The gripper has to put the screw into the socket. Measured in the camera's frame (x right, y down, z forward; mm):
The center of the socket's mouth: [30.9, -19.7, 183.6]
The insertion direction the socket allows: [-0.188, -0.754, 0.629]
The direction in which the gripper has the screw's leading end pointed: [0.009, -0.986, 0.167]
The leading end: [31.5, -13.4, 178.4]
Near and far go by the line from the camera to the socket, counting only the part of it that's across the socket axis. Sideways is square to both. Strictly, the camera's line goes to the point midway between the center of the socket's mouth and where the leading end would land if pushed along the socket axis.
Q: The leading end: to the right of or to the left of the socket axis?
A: left
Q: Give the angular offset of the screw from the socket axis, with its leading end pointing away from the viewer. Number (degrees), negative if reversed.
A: -25
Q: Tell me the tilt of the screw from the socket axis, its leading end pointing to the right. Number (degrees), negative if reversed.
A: 21
